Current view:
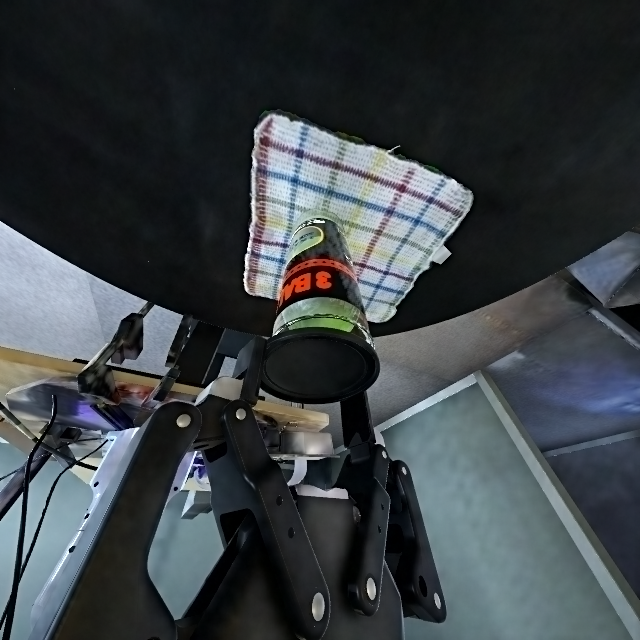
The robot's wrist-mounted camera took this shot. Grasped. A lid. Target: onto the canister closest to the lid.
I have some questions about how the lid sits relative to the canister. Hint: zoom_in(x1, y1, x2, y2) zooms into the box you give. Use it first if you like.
zoom_in(180, 240, 410, 470)
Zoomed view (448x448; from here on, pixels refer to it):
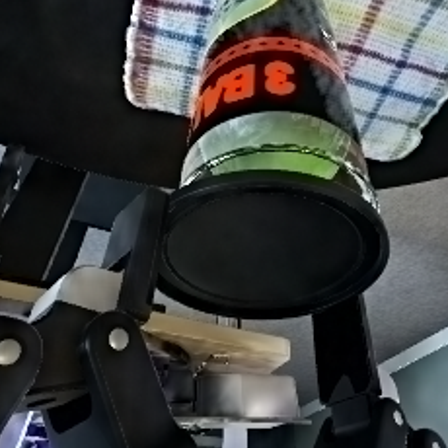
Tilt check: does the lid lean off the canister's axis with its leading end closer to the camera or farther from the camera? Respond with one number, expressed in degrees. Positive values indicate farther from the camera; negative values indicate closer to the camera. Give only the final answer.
0
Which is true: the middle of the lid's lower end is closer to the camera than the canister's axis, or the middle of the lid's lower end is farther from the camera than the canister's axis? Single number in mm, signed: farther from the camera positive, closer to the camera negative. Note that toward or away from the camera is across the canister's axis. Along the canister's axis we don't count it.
-3.5
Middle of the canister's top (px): (275, 223)
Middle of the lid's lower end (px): (263, 251)
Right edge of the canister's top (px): (378, 221)
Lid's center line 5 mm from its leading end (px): (263, 264)
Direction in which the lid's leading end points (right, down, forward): [-0.02, -0.70, 0.72]
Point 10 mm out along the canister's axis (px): (276, 246)
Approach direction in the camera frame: [-0.02, -0.70, 0.72]
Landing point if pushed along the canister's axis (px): (263, 217)
